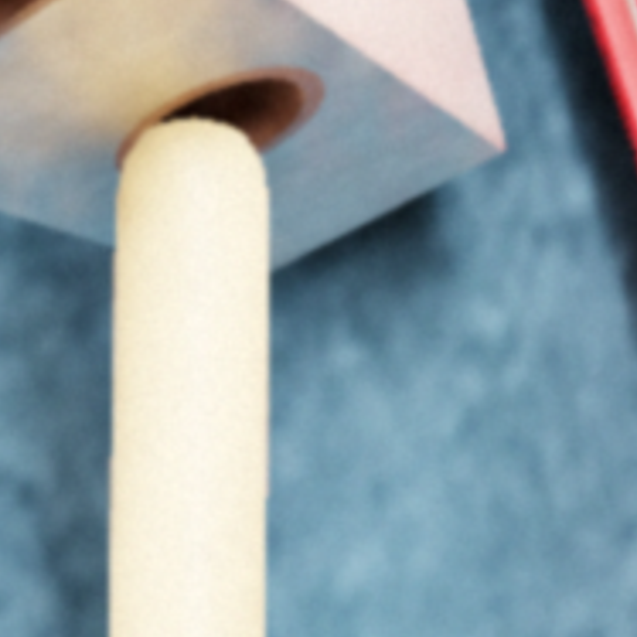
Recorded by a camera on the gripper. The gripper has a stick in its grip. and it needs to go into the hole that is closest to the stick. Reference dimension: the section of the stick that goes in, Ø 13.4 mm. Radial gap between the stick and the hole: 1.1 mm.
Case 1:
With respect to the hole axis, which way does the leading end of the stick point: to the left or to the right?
Right

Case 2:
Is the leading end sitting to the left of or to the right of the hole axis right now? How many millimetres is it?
2.2 mm left

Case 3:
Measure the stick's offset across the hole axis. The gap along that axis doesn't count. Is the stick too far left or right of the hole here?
left

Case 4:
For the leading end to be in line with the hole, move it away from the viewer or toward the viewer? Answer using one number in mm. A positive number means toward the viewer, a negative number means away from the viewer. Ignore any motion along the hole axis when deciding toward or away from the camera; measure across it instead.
-4.2

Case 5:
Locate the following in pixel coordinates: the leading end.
(193, 128)

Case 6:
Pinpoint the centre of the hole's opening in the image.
(219, 128)

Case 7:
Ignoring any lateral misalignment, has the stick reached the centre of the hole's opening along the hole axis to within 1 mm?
Yes

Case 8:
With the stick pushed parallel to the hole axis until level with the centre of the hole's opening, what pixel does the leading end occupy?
(190, 118)

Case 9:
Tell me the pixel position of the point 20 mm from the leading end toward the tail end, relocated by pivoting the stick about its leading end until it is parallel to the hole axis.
(261, 357)
